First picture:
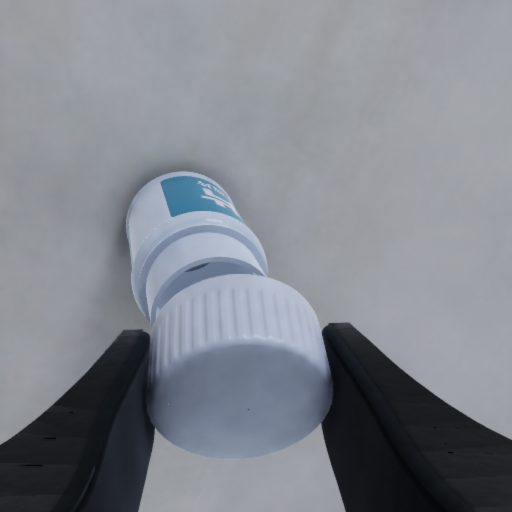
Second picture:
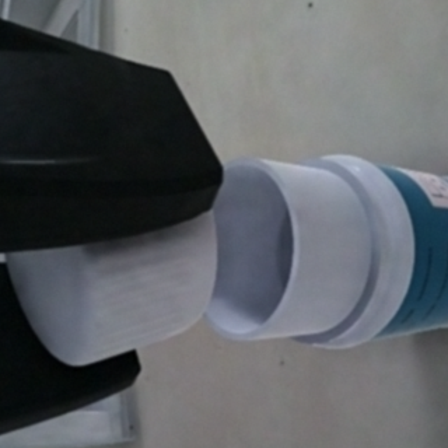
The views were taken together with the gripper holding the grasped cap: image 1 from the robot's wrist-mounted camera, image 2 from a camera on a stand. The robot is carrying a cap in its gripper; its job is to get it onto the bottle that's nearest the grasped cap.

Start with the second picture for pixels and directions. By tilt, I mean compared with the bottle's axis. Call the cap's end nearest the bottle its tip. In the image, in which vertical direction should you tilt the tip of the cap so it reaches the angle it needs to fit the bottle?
Down

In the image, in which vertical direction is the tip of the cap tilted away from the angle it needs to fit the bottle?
Up

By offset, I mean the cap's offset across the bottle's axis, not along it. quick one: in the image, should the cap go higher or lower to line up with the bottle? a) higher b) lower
b

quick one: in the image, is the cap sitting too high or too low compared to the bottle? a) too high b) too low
a

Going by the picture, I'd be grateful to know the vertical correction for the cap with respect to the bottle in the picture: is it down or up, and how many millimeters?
Down, 3.5 mm

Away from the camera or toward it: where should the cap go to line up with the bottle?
Toward it

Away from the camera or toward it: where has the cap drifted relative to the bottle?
Away from it

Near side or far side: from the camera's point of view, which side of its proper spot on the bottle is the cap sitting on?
Far side

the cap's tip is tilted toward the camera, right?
no
